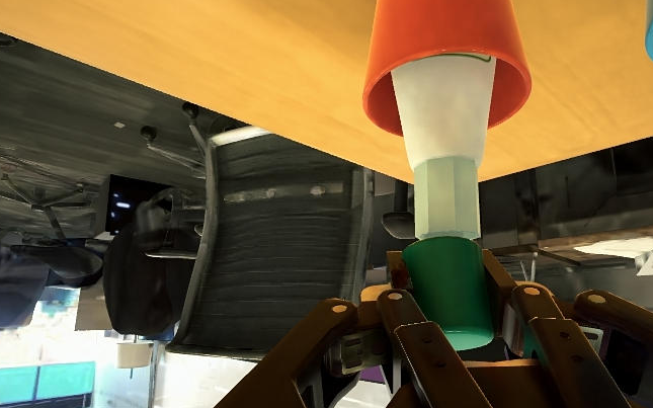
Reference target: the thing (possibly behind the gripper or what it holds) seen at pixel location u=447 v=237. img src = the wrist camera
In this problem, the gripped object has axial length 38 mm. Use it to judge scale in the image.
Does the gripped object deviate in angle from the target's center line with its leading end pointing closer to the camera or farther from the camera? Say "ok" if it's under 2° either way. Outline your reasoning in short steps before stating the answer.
If it were straight, the gripped object would be seen about 81° from end-on
It's seen about 65° from end-on
Its tail end leans 81 - 65 = 16° closer to the camera, so its leading end points farther from the camera
Final answer: farther

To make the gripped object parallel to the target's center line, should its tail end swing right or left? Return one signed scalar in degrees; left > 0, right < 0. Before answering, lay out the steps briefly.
Leading end at (440, 253)
30 mm back along its center line: (447, 322)
If it were straight, that would be at (442, 324)
The difference has a component of 4.8 px right
At about 2.52 px/mm, that's 4.8 / 2.52 = 1.9 mm
Its tail end leans asin(1.9 / 30) = 4° that way, so its leading end points left
Final answer: 4

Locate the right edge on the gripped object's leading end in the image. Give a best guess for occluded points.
(481, 249)

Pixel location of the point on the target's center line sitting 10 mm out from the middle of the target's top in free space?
(448, 259)

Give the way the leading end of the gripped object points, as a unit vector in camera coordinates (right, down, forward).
[-0.01, -0.88, 0.47]

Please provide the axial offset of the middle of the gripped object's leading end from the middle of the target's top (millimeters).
8.1

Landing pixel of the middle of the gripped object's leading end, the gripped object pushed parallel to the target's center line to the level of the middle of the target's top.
(439, 234)

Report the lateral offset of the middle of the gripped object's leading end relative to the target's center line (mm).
6.9
